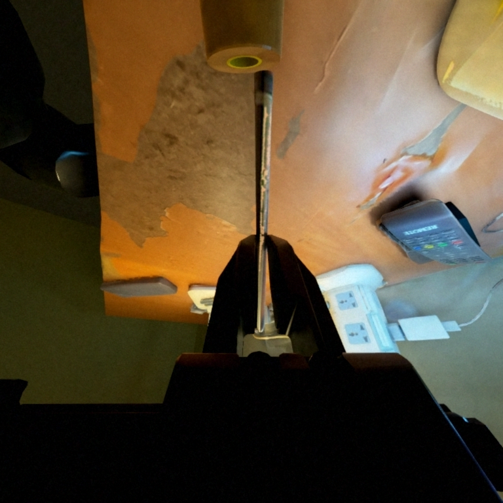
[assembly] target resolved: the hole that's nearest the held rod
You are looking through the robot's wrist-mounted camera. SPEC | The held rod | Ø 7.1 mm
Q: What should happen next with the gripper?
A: Tilt the held rod's rear end 2° to the far side, pivoting on its leading end. Shift the held rod 7 mm left and 7 mm to the far side. Then guide it straight in.

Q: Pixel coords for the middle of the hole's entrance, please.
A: (244, 62)

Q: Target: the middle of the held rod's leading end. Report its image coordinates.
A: (263, 73)

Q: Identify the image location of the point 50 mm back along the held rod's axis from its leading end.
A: (262, 207)

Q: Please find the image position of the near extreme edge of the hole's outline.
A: (243, 57)

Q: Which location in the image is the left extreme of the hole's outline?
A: (230, 63)

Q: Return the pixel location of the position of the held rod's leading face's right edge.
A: (273, 73)

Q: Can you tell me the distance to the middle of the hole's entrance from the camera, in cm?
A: 9.6 cm

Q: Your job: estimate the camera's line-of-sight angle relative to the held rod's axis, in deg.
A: 76°

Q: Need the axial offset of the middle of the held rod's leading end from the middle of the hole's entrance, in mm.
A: 5 mm

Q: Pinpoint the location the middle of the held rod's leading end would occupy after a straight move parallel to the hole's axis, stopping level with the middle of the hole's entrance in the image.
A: (263, 53)

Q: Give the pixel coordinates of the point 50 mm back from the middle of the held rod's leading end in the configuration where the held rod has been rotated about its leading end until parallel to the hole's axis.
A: (262, 206)
